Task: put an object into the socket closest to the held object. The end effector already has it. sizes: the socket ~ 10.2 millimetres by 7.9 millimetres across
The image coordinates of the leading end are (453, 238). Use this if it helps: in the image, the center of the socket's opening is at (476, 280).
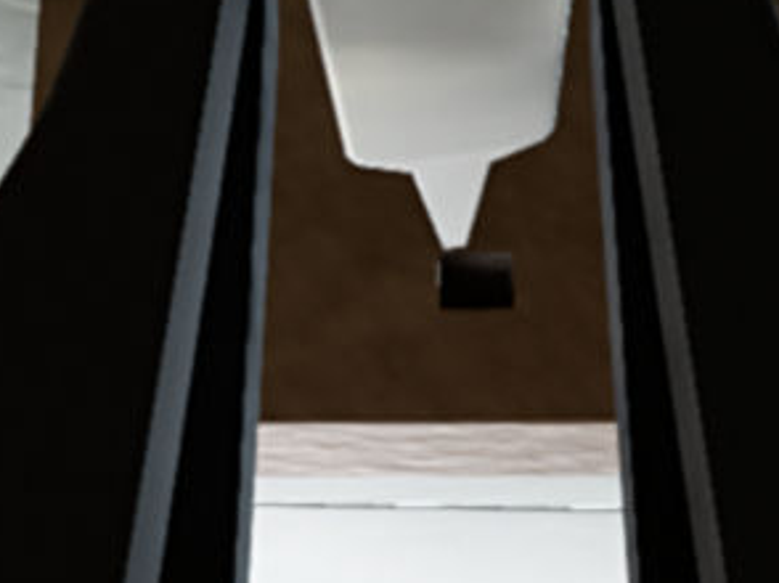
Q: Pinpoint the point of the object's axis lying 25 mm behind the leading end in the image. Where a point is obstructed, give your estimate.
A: (450, 196)
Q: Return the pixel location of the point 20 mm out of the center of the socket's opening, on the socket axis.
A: (478, 240)
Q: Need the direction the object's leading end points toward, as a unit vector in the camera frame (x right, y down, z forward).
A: [0.01, 0.35, 0.94]
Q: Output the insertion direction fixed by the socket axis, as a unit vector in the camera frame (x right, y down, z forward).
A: [0.00, 0.43, 0.90]
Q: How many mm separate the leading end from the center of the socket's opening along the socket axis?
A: Unclear from nearly end-on: about 24 to 58 mm. A side view would settle it.
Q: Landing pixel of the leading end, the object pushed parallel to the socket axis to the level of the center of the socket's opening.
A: (452, 315)
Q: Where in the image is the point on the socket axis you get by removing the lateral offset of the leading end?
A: (480, 200)
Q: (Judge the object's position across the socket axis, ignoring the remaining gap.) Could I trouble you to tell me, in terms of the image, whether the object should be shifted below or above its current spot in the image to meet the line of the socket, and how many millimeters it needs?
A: Above, 4.8 mm
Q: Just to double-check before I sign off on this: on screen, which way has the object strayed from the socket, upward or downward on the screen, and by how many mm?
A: Downward, 4.8 mm
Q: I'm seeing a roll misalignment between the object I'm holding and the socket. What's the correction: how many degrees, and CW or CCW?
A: 7.3° CW
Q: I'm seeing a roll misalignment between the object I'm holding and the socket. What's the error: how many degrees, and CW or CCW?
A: 7.3° CCW
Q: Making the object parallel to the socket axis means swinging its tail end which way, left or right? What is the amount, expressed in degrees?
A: 0.8 deg right
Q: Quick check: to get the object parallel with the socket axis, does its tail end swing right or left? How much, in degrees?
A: 0.8 deg right
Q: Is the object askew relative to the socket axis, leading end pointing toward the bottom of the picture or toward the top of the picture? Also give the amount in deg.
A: 5.1 deg up
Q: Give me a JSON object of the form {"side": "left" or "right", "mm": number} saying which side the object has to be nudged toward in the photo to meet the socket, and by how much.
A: {"side": "right", "mm": 3.3}
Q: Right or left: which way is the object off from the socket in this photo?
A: It's off to the left.
